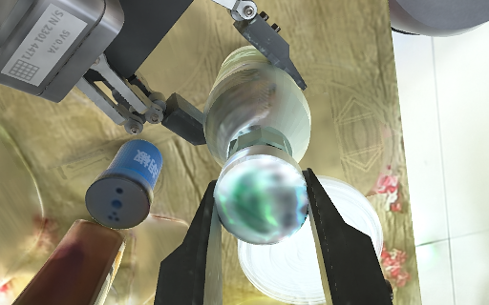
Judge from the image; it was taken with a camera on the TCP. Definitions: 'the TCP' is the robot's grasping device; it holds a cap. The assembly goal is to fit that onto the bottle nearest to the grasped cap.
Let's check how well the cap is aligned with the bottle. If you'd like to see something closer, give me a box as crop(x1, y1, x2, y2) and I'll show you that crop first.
crop(180, 90, 340, 250)
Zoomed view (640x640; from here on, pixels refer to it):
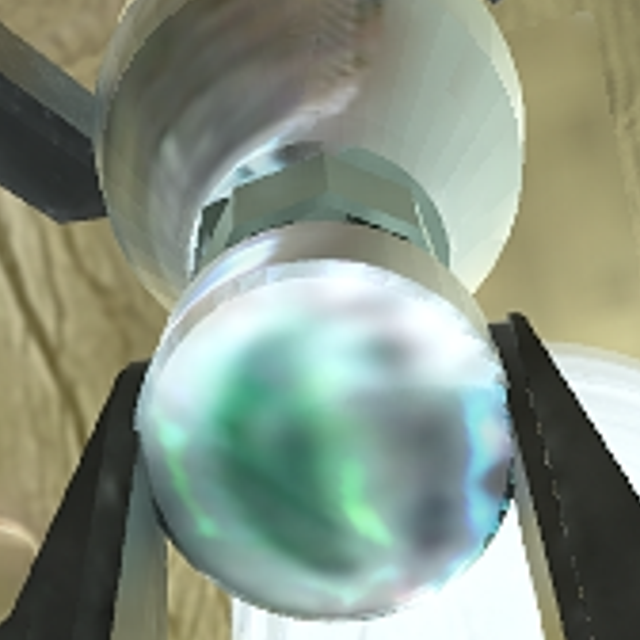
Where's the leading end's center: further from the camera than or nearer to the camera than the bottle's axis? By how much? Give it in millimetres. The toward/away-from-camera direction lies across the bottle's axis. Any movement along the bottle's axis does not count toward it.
nearer, 0.5 mm
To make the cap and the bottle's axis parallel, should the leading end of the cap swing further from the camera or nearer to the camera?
nearer
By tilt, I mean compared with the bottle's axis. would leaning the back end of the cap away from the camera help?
yes
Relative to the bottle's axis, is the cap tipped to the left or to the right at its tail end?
left
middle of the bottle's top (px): (324, 313)
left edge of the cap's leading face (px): (155, 405)
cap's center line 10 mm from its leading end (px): (328, 432)
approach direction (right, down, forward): [-0.01, -0.39, 0.92]
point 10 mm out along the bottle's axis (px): (330, 361)
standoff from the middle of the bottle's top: 16.0 mm
